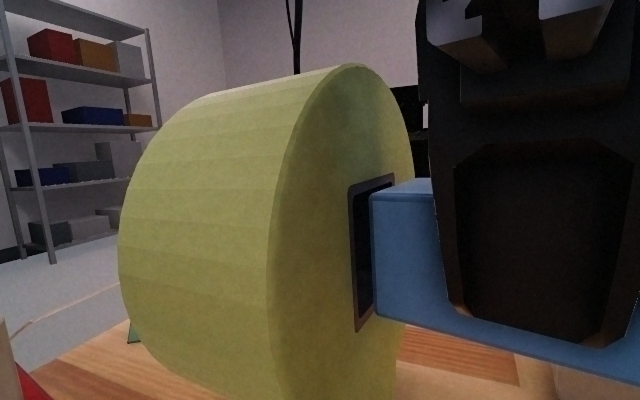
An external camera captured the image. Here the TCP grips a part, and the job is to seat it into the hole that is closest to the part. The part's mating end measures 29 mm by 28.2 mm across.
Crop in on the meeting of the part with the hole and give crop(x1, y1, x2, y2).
crop(240, 130, 490, 380)
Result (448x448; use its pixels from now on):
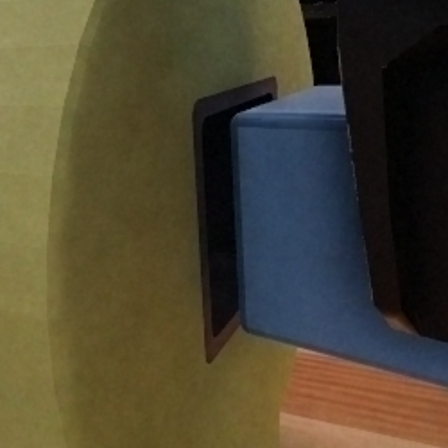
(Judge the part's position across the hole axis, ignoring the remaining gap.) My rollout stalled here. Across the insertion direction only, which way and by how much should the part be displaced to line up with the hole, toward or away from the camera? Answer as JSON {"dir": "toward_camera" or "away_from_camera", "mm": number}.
{"dir": "away_from_camera", "mm": 3.8}
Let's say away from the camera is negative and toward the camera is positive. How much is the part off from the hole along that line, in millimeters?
+3.8 mm
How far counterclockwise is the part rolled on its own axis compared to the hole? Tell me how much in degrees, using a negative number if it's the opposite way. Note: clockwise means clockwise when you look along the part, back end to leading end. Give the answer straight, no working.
1
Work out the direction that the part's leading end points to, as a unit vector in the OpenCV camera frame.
[-0.80, -0.04, 0.60]
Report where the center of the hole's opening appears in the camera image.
(246,201)
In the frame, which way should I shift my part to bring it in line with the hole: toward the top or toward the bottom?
bottom
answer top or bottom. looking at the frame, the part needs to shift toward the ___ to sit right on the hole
bottom
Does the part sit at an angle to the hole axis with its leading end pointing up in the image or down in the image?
Up
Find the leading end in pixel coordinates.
(277,196)
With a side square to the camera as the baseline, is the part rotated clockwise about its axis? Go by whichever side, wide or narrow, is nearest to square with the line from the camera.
No
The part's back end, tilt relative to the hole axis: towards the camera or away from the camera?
Towards
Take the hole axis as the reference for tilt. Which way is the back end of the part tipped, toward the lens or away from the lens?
Toward the lens
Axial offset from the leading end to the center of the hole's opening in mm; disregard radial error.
5.9 mm
